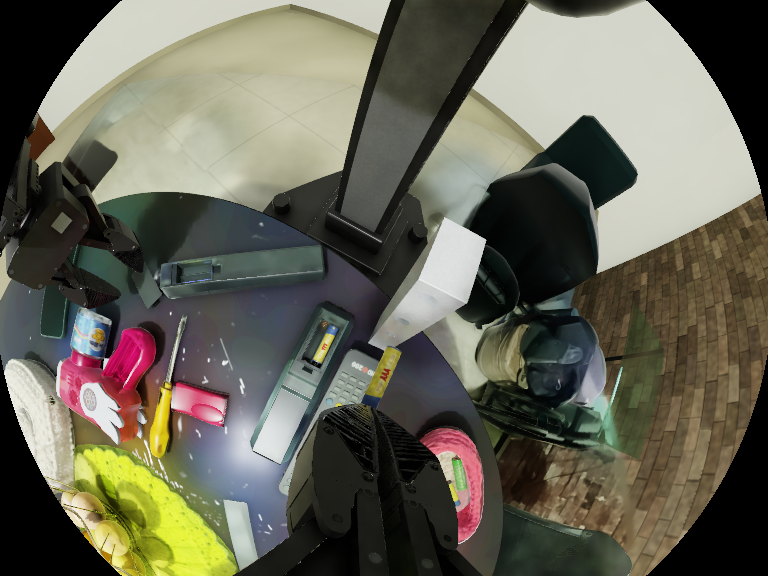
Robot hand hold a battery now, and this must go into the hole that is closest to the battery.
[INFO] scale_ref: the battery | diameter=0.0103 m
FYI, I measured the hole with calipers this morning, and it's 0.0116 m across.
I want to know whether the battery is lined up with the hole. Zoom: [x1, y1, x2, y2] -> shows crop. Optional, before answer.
[340, 300, 450, 410]
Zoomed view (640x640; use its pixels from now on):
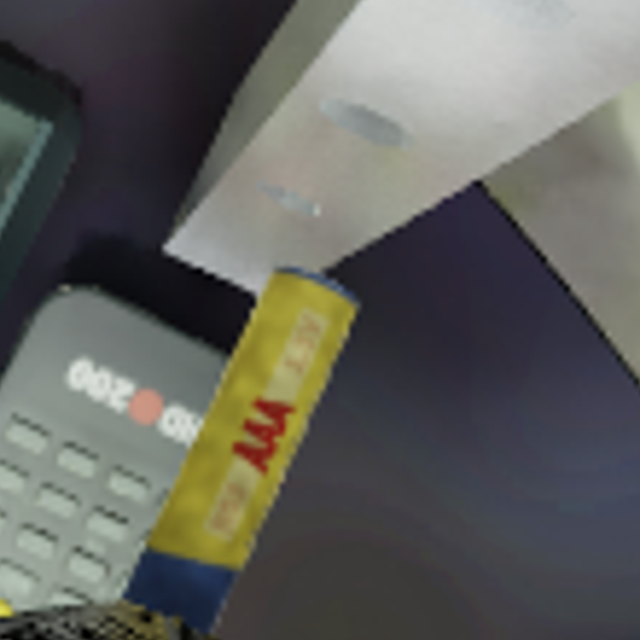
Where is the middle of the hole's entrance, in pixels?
(367, 124)
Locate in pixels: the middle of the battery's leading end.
(317, 282)
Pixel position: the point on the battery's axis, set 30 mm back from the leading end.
(205, 530)
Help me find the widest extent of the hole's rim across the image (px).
102 px
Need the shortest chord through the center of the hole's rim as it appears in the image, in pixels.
29 px
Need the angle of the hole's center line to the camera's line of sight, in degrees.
73.5°
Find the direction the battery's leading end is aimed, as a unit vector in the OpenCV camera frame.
[0.41, -0.83, 0.39]
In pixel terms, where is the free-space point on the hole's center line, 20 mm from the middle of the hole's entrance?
(296, 283)
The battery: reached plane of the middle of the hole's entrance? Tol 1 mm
no
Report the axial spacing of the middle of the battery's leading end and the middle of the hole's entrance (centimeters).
1.91 cm
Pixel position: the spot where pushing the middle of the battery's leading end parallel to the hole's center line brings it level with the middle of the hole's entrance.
(384, 130)
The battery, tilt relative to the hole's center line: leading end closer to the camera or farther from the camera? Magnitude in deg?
farther, 1.9°
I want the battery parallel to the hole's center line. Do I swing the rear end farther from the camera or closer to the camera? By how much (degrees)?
farther, 1.9°
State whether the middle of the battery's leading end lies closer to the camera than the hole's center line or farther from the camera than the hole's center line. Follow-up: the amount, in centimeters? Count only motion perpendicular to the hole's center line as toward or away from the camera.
Unclear from this view: probably between 0.30 cm closer and 0.70 cm farther. A closer look or another angle would help.
